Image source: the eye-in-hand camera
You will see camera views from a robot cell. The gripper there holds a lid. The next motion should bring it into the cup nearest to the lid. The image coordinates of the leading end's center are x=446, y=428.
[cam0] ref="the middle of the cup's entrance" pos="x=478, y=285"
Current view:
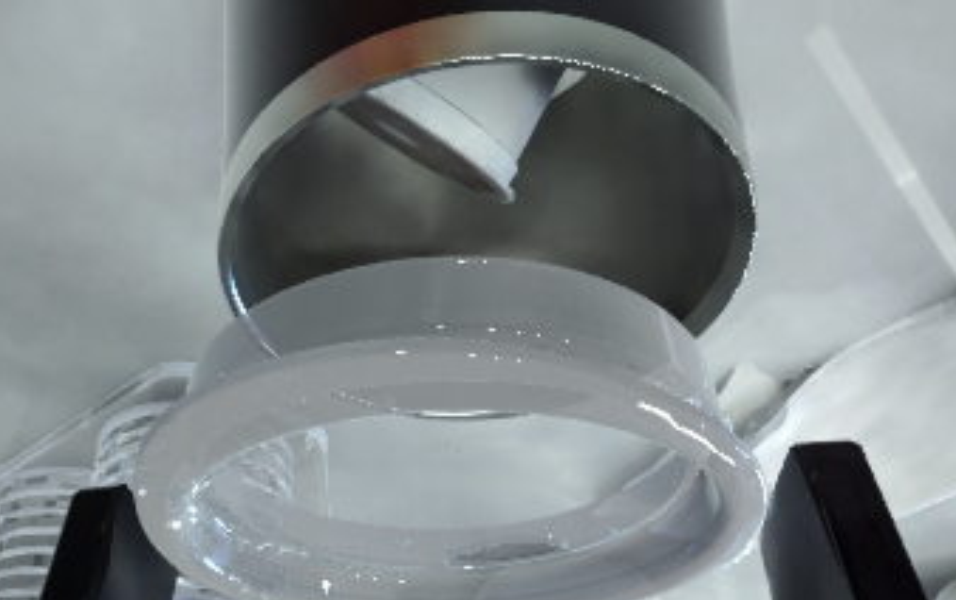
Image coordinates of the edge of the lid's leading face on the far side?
x=454, y=531
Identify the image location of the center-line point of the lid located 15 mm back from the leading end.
x=448, y=526
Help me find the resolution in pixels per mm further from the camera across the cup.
4.3
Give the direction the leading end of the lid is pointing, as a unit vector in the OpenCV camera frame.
[0.02, -0.88, 0.48]
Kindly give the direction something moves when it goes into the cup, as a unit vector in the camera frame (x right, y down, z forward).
[0.02, -0.87, 0.49]
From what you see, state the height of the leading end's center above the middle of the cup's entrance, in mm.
23.4 mm
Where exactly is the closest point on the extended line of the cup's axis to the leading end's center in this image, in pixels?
x=485, y=417
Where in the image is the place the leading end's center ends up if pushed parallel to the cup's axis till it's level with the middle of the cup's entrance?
x=442, y=298
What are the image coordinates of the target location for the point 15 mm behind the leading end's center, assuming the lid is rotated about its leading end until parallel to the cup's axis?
x=448, y=526
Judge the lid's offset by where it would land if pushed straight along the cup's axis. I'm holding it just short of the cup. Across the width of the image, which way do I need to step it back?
To the right.
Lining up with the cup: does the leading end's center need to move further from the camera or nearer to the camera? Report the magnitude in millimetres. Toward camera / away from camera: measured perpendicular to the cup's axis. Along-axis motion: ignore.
nearer, 2.4 mm
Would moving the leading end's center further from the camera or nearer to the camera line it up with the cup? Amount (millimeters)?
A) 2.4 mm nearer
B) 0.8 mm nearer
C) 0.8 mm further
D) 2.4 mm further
A
